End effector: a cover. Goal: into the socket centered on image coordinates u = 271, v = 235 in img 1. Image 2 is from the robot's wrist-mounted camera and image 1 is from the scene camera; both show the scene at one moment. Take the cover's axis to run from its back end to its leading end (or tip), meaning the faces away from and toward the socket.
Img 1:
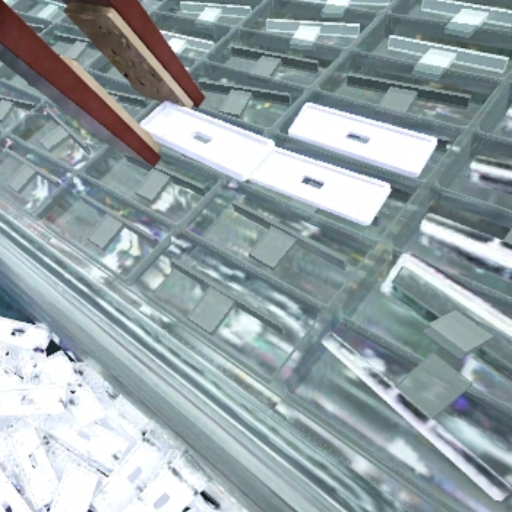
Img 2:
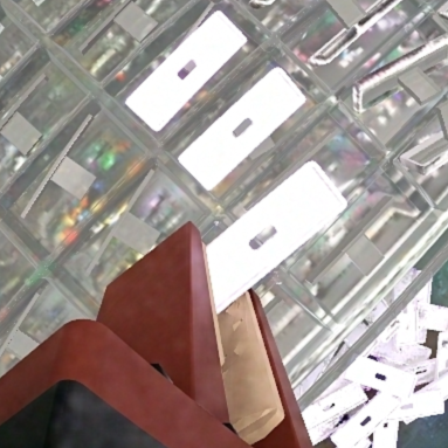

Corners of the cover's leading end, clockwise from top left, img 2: (177, 270), (310, 159), (345, 204), (214, 312)

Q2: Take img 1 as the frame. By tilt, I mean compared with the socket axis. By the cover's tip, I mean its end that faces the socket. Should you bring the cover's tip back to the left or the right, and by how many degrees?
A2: The left, 6°

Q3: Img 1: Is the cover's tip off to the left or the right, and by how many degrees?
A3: The right, 6°
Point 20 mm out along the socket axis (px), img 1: (270, 185)

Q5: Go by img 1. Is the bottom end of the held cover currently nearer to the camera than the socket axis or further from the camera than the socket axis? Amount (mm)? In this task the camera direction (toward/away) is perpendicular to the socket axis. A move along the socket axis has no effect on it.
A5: Further, 13.1 mm
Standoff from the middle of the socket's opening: 24.5 mm
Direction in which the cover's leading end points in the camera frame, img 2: [-0.08, -0.16, 0.98]

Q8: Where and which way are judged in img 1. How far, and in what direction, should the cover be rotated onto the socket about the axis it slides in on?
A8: 5 degrees counterclockwise

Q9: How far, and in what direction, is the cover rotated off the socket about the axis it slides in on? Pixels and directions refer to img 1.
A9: 5 degrees clockwise
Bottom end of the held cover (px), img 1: (202, 141)
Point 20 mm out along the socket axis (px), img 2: (326, 176)
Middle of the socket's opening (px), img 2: (308, 183)
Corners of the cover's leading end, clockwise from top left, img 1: (139, 133), (168, 107), (278, 150), (244, 183)
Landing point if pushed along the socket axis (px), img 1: (211, 201)
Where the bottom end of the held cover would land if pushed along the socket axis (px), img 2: (251, 234)
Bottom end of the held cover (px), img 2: (262, 236)

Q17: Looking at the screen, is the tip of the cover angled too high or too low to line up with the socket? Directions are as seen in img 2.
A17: Too high

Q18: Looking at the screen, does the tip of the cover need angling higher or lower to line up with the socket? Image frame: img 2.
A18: Lower
